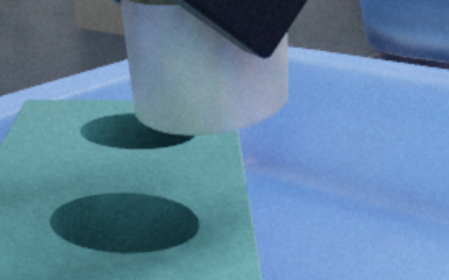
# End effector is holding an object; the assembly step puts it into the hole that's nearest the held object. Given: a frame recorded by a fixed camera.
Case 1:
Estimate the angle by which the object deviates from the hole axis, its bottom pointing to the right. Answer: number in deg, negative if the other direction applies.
7.9
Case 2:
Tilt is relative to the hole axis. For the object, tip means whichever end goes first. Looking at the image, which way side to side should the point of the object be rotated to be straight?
Left
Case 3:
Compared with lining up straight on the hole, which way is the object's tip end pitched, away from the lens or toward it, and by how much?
Away from the lens, 8.5°
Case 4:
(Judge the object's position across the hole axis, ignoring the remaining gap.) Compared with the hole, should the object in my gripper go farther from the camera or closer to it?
It should go closer to the camera.
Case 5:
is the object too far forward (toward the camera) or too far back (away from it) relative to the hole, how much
too far back, 7.4 mm
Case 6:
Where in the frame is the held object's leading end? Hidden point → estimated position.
(210, 101)
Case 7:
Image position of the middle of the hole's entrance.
(124, 220)
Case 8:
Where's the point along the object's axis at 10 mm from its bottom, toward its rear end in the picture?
(205, 41)
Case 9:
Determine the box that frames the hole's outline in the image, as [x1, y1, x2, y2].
[49, 193, 199, 253]
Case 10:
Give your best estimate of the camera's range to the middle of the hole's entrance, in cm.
14.4 cm
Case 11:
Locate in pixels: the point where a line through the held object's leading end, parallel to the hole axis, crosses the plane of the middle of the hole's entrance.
(202, 205)
